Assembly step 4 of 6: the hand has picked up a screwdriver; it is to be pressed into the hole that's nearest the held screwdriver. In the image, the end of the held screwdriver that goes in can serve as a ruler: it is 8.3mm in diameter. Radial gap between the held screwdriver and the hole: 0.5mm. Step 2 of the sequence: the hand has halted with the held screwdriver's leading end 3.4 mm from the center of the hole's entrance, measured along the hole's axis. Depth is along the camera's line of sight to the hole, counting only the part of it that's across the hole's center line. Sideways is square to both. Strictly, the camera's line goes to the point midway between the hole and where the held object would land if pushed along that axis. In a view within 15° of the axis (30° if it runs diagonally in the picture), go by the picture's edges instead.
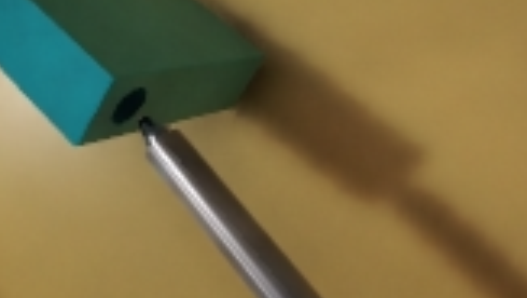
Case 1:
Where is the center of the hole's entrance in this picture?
(129,106)
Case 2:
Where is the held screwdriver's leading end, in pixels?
(141,118)
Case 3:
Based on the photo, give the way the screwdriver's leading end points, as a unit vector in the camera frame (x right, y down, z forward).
[-0.58, -0.61, 0.54]
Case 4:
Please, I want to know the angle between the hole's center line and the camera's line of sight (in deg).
66°
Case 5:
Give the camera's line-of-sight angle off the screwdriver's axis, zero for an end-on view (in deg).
64°
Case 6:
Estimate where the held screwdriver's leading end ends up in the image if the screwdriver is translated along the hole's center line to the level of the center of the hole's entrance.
(129,106)
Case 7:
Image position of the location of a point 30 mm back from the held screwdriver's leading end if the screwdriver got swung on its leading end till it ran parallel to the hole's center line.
(256,228)
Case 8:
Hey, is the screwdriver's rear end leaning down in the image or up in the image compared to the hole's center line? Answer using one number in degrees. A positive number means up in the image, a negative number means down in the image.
-6
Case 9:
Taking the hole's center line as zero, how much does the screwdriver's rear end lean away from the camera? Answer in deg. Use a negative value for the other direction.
-3
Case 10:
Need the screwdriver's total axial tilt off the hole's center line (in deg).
7°
